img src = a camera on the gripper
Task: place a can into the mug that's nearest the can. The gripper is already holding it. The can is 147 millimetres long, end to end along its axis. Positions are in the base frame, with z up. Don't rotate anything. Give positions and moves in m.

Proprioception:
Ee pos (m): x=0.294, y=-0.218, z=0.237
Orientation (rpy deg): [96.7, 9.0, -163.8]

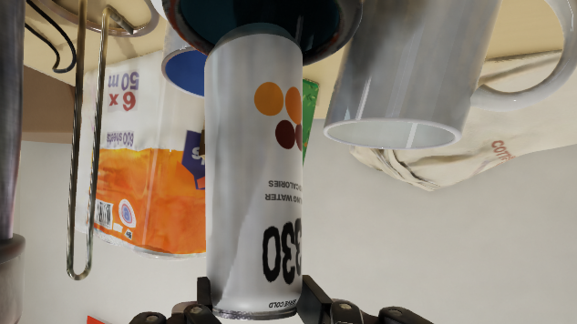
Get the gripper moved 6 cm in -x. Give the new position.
x=0.234, y=-0.218, z=0.237

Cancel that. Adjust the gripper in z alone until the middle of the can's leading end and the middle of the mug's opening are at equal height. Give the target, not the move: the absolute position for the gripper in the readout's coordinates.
x=0.294, y=-0.218, z=0.226

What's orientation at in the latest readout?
[96.7, 9.0, -163.8]
